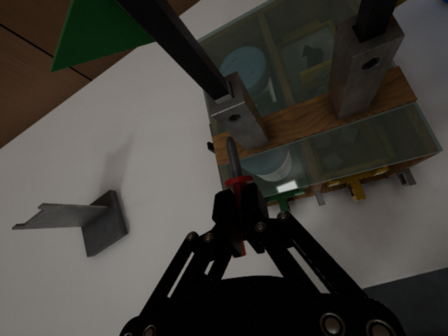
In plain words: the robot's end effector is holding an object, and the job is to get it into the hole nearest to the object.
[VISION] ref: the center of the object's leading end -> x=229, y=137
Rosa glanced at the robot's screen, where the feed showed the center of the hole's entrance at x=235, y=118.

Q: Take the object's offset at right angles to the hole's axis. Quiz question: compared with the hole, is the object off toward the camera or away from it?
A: Away from it

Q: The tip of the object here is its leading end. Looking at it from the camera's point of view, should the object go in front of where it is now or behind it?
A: front

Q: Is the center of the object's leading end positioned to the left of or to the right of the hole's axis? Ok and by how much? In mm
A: Left, 6 mm

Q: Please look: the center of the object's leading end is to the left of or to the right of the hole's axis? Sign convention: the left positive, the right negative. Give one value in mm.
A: +6
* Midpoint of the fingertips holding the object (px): x=240, y=188
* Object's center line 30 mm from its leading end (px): x=239, y=184
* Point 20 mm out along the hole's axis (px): x=242, y=150
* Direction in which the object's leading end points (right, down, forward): [-0.19, -0.94, 0.28]
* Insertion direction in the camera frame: [-0.20, -0.93, 0.29]
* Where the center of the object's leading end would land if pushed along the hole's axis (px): x=227, y=128
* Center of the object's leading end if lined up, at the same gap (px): x=237, y=128
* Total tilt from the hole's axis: 1°
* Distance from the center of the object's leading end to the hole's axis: 11 mm
